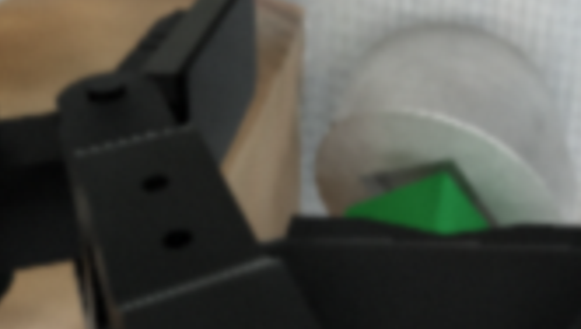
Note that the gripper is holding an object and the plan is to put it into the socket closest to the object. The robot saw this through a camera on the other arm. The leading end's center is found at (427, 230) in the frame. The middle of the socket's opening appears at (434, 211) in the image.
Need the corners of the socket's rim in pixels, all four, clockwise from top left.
(357, 176), (452, 158), (513, 246), (417, 258)
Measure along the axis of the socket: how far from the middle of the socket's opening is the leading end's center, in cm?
1.46 cm
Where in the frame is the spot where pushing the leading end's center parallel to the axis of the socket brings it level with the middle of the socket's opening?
(436, 207)
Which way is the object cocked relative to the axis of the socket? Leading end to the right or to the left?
left
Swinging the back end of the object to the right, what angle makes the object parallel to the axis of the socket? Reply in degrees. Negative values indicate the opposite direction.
-10
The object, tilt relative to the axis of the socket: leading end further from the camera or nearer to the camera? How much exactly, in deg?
5° further
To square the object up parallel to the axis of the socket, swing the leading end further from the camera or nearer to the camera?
nearer
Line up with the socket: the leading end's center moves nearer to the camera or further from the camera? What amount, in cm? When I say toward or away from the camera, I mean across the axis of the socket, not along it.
Hard to tell from this view: probably between 0.80 cm nearer and 0.50 cm further. I'd look again from closer, or from another side.
